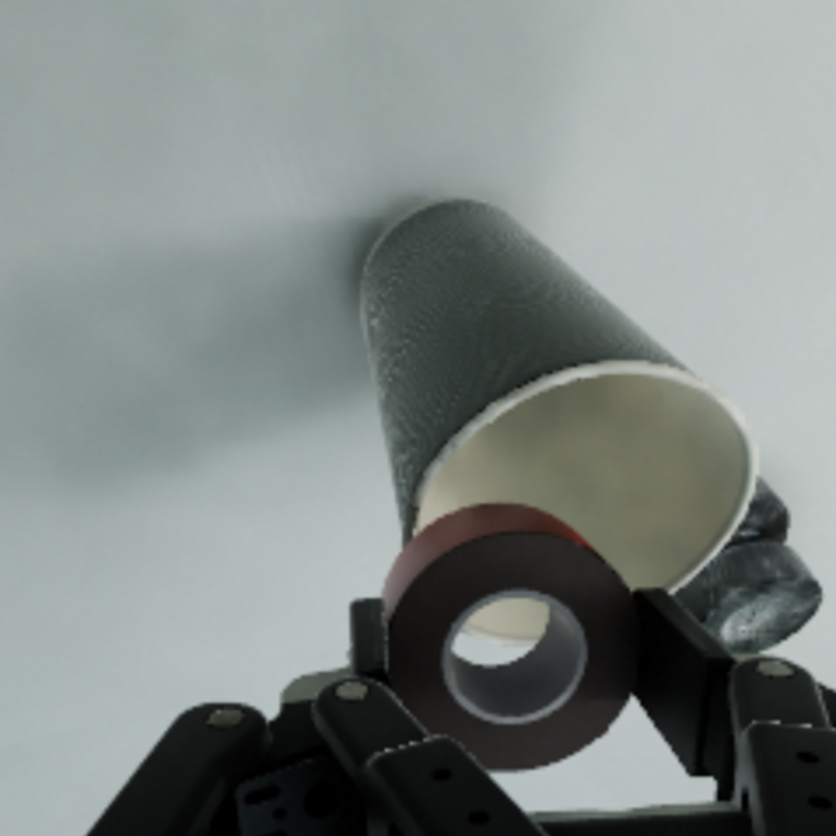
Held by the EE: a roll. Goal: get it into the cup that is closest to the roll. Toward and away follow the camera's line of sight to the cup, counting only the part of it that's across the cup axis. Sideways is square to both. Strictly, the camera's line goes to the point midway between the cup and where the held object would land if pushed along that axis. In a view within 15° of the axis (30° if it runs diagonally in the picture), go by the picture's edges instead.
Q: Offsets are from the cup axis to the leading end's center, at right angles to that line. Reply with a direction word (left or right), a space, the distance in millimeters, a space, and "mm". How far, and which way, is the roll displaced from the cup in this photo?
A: left 27.4 mm
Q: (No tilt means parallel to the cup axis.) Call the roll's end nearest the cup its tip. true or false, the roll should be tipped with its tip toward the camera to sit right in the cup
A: true
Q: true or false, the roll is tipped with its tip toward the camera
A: false
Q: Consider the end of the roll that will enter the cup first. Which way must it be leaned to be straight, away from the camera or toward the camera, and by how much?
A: Toward the camera, 27°
